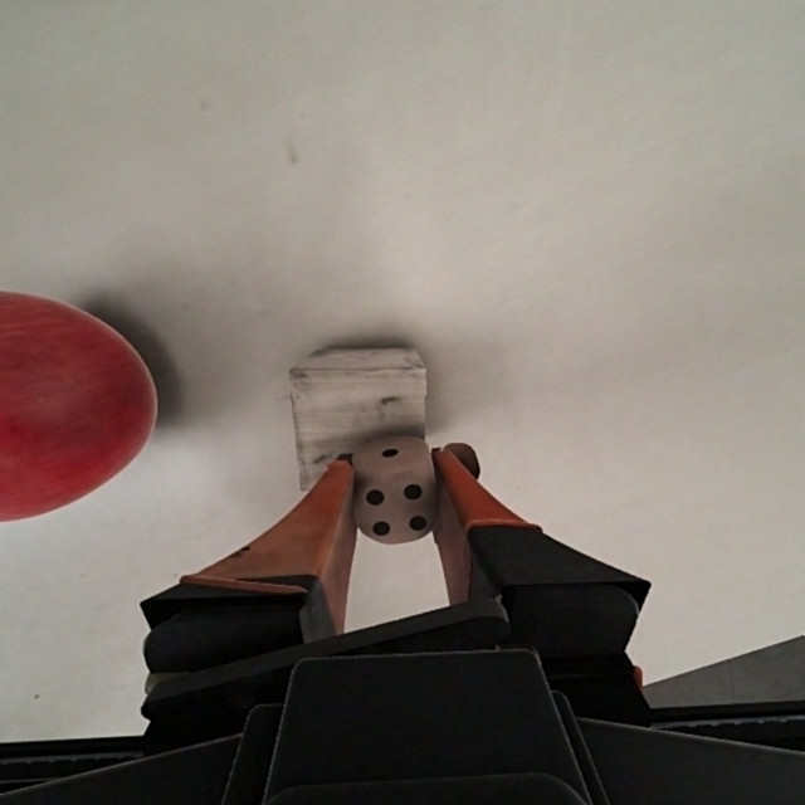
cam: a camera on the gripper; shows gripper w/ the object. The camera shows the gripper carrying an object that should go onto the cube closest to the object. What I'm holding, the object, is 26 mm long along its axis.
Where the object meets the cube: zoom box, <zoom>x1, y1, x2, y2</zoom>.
<zoom>190, 290, 580, 680</zoom>
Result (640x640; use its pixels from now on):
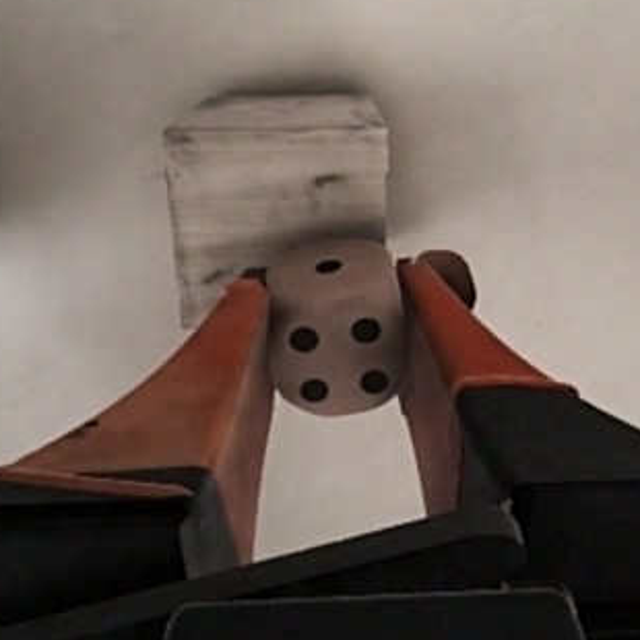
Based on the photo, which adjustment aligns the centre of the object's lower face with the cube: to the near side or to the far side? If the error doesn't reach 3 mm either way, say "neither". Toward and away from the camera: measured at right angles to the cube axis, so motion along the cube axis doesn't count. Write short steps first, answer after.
Leading end at (336,290), cube at (279,233)
Gap along the axis ≈ 0.8 mm
Pushed straight on, it lands at (336,288)
Its miss has a component of 52.8 px to the far side
Scale that way ≈ 4.03 px/mm
Offset = 52.8 / 4.03 = 13.1 mm
Answer: Near side
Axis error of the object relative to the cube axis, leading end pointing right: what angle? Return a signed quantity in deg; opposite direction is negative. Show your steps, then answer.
Leading end at (336,290)
20 mm back along its center line: (338,341)
If it were straight, that would be at (339,338)
The difference has a component of 0.3 px left
At about 5.07 px/mm, that's 0.3 / 5.07 = 0.1 mm
Its back end leans asin(0.1 / 20) = 0° that way
Answer: 0
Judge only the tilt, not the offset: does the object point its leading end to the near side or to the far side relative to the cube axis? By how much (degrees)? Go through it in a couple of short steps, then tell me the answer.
Leading end at (336,290)
20 mm back along its center line: (338,341)
If it were straight, that would be at (339,338)
The difference has a component of 3.6 px to the far side
At about 4.46 px/mm, that's 3.6 / 4.46 = 0.8 mm
Its back end leans asin(0.8 / 20) = 2° that way, so its leading end points to the near side
Answer: Near side, 2°
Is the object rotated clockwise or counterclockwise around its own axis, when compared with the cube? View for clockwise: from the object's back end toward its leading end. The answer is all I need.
Counterclockwise
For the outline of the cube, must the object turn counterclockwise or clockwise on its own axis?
Clockwise
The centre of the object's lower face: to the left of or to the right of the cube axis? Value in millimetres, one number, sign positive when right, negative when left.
13.5
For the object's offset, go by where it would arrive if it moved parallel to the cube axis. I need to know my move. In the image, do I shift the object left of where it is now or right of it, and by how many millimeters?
Left of it, 13.5 mm
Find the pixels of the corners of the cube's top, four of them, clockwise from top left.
(159,129), (388,126), (385,325), (180,331)
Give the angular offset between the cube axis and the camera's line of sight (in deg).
22°
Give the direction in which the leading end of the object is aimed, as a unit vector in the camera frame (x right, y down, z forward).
[-0.04, -0.33, 0.94]
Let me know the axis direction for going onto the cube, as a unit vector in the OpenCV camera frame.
[-0.05, -0.29, 0.96]
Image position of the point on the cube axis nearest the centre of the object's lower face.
(279,235)
